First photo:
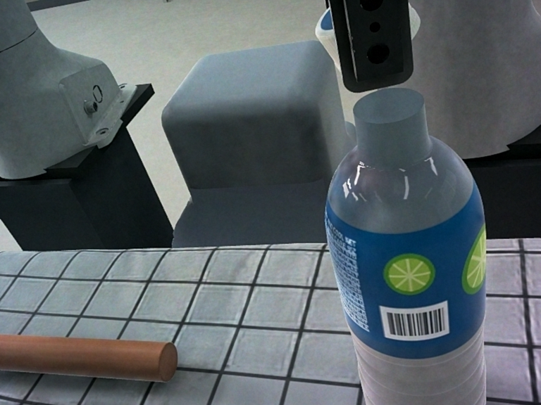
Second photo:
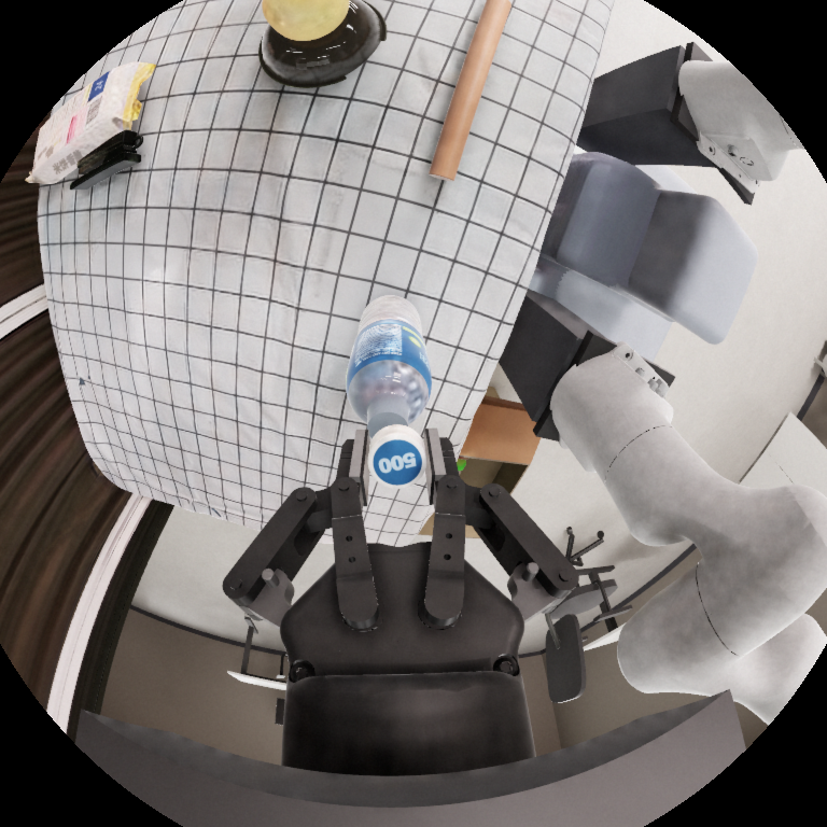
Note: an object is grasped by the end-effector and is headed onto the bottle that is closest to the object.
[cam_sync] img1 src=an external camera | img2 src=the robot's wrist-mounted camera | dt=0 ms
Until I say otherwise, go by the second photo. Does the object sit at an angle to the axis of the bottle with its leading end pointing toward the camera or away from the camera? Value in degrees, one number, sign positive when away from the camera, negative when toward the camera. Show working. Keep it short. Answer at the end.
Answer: Leading end at (397, 451)
10 mm back along its center line: (397, 458)
If it were straight, that would be at (397, 464)
The difference has a component of 5.3 px toward the camera
At about 1.36 px/mm, that's 5.3 / 1.36 = 3.9 mm
Its back end leans asin(3.9 / 10) = 23° that way, so its leading end points away from the camera
Final answer: 23

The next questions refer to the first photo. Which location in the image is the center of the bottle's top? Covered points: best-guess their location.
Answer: (387, 104)

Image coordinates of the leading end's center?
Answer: (378, 44)

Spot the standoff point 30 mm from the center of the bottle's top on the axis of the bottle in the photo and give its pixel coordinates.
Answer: (377, 23)

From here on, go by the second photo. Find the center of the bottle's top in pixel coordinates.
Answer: (387, 429)

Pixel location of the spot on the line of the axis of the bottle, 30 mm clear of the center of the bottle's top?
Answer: (387, 464)

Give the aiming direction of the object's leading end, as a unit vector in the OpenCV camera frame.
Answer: [-0.06, -0.22, 0.97]

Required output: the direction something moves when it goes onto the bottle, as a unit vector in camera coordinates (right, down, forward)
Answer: [-0.05, -0.58, 0.81]

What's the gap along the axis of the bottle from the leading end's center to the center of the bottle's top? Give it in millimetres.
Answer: 20.6 mm

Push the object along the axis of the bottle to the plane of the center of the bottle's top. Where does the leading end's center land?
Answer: (396, 428)

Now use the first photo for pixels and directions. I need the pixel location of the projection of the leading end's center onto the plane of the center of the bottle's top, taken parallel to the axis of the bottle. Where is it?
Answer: (385, 98)

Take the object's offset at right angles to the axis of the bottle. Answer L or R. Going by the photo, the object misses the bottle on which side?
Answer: L

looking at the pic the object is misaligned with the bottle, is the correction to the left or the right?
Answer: to the right
